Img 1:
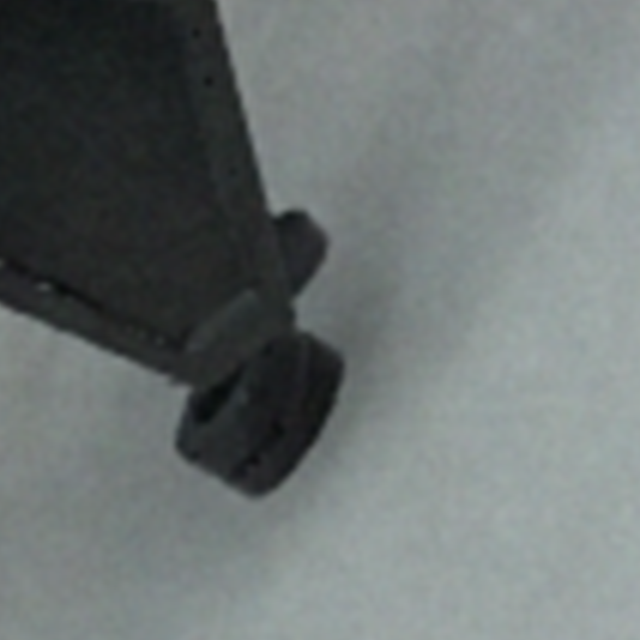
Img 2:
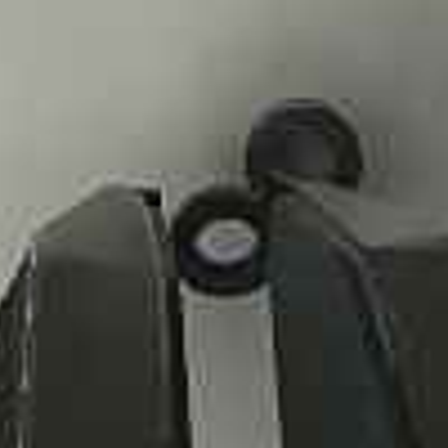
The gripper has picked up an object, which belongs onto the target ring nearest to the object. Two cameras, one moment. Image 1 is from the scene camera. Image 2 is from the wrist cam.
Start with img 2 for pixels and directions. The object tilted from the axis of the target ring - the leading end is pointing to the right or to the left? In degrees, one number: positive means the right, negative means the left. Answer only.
-3.0
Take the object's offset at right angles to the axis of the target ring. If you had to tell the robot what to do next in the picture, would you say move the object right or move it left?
I'd say move it right.
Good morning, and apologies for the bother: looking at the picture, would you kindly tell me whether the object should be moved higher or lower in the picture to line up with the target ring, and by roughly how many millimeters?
Higher, by 5 mm
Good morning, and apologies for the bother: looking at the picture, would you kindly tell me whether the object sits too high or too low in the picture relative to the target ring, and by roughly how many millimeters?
Too low, by 5 mm
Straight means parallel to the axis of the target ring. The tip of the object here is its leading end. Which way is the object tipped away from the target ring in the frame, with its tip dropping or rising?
rising
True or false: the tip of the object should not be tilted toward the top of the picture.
True
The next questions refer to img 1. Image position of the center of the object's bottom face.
[262, 301]
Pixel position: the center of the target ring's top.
[221, 383]
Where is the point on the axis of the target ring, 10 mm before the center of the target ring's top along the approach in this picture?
[62, 295]
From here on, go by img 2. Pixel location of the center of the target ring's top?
[303, 165]
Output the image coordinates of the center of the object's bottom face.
[225, 235]
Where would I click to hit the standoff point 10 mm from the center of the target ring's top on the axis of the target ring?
[314, 192]
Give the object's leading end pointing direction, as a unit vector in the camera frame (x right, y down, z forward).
[0.01, -0.45, 0.89]
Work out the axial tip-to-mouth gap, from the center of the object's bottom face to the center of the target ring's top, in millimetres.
2
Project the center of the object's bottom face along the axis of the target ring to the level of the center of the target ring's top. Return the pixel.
[224, 228]
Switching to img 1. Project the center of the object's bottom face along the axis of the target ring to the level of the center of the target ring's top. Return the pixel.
[301, 322]
